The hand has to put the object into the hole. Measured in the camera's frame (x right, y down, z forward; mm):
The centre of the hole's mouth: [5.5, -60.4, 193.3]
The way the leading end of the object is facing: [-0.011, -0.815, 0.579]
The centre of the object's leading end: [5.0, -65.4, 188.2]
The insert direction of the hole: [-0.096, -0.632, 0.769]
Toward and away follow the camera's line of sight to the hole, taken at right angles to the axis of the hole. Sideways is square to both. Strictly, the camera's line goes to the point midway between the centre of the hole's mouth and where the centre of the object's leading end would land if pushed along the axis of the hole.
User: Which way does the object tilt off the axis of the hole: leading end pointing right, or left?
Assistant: Right
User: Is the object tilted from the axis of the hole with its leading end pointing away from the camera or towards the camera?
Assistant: Towards
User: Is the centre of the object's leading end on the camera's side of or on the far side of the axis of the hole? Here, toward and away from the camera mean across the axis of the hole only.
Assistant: Camera's side
